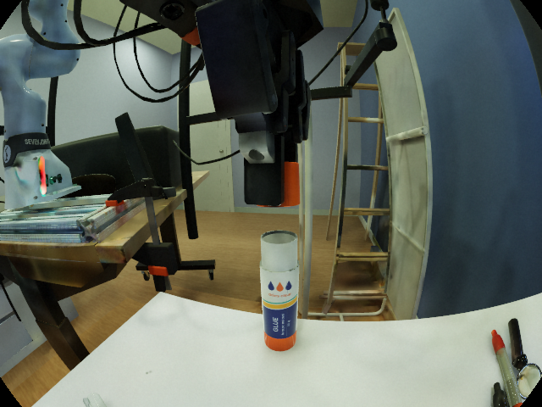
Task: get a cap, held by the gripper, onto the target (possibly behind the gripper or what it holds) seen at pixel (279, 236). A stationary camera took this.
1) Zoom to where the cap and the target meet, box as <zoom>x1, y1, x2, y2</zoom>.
<zoom>230, 160, 330, 260</zoom>
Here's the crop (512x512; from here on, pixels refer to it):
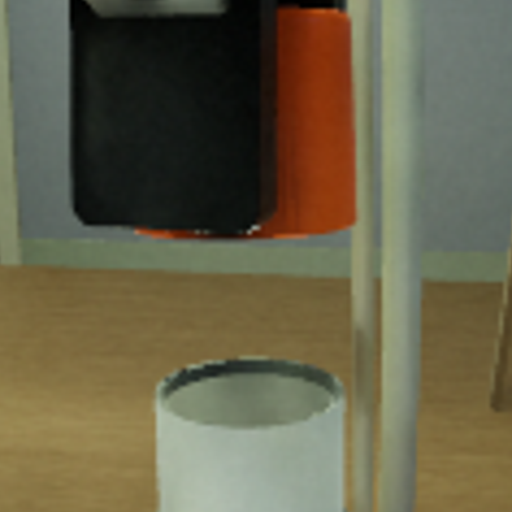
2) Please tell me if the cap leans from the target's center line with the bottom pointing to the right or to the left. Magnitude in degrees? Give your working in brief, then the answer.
Bottom at (243, 224)
10 mm back along its center line: (241, 141)
If it were straight, that would be at (242, 142)
The difference has a component of 0.6 px to the left
At about 8.38 px/mm, that's 0.6 / 8.38 = 0.1 mm
Its rear end leans asin(0.1 / 10) = 1° that way, so its bottom points to the right
Answer: right, 1 degree
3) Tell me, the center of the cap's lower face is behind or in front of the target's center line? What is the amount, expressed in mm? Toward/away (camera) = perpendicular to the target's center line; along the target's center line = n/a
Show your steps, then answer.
Bottom at (243, 224), target at (249, 390)
Gap along the axis ≈ 21.5 mm
Pushed straight on, it lands at (247, 390)
Its miss has a component of 0.4 px toward the viewer
Scale that way ≈ 2.93 px/mm
Offset = 0.4 / 2.93 = 0.1 mm
Answer: in front, 0.1 mm
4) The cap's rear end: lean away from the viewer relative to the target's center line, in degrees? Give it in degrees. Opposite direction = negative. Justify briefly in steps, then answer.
If it were straight, the cap would be seen about 77° from end-on
It's seen about 83° from end-on
Its rear end leans 83 - 77 = 6° away from the viewer, so its bottom points toward the viewer
Answer: 6
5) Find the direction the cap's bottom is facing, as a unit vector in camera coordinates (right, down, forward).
[0.03, 0.99, 0.12]
